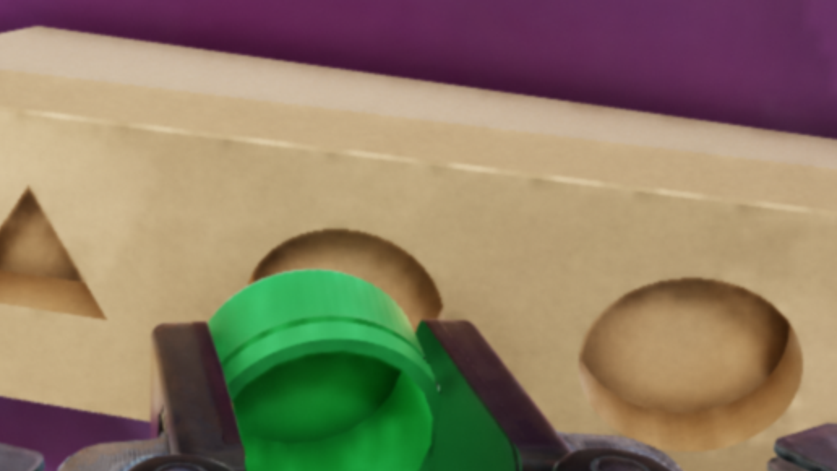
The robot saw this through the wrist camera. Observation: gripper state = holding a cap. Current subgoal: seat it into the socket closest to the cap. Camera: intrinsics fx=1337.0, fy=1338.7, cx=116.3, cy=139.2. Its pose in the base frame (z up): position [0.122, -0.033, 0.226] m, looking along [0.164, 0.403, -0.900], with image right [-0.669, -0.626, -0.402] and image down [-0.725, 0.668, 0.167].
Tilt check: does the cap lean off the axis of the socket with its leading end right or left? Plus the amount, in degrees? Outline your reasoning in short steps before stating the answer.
Leading end at (300, 355)
10 mm back along its center line: (314, 405)
If it were straight, that would be at (291, 402)
The difference has a component of 23.5 px right
At about 8.23 px/mm, that's 23.5 / 8.23 = 2.9 mm
Its back end leans asin(2.9 / 10) = 17° that way, so its leading end points left
=> Left, 17°

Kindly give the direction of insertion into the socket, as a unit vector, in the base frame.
[0.30, -0.09, -0.95]

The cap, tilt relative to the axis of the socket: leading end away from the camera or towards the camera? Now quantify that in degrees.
0°

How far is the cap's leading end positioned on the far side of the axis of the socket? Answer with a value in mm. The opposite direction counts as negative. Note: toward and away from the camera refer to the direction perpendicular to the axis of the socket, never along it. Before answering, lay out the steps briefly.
Leading end at (300, 355), socket at (342, 315)
Gap along the axis ≈ 33.2 mm
Pushed straight in, it lands at (326, 230)
Its miss has a component of 80.7 px towards the camera
Scale that way ≈ 5.55 px/mm
Offset = 80.7 / 5.55 = 14.5 mm
=> -14.5

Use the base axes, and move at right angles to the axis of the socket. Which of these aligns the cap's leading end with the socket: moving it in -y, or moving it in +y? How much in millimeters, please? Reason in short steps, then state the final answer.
Move right ≈ 4.7 mm, along [-0.81, -0.56, -0.20]
Move away from the camera ≈ 14.5 mm, along [-0.51, 0.83, -0.23]
y: 4.7 × -0.56 + 14.5 × 0.83 = 9.4 mm
=> +y, 9.4 mm

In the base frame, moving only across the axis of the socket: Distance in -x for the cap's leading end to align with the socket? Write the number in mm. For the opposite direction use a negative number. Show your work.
Move right ≈ 4.7 mm, along [-0.81, -0.56, -0.20]
Move away from the camera ≈ 14.5 mm, along [-0.51, 0.83, -0.23]
x: 4.7 × -0.81 + 14.5 × -0.51 = -11.2 mm
=> 11.2
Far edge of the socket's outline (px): (327, 394)
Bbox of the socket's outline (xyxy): [244, 229, 443, 397]
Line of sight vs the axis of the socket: 33°
